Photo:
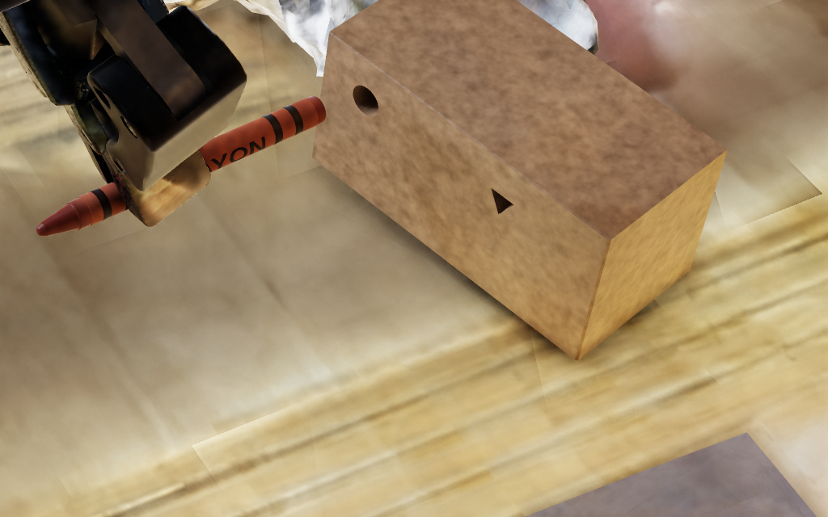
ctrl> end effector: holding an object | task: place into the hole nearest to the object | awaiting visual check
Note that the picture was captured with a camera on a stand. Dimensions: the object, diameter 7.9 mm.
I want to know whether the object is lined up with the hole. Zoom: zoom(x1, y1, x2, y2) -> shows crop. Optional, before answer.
zoom(220, 30, 420, 230)
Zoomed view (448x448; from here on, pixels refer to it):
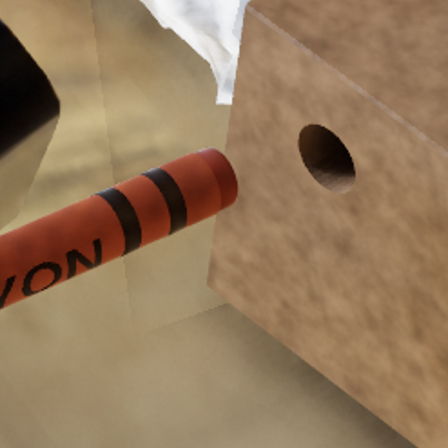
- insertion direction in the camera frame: [0.67, -0.49, 0.55]
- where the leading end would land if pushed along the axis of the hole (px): (308, 118)
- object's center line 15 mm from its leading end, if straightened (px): (133, 234)
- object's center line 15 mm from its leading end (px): (117, 221)

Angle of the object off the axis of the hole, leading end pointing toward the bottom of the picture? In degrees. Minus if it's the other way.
9
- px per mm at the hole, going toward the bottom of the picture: 8.4
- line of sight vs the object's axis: 62°

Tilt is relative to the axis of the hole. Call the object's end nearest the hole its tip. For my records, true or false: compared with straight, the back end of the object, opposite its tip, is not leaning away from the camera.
False

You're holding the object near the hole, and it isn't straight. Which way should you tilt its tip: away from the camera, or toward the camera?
away
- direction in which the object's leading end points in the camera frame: [0.79, -0.39, 0.47]
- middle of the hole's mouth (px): (326, 158)
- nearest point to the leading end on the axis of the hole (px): (240, 215)
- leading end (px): (222, 175)
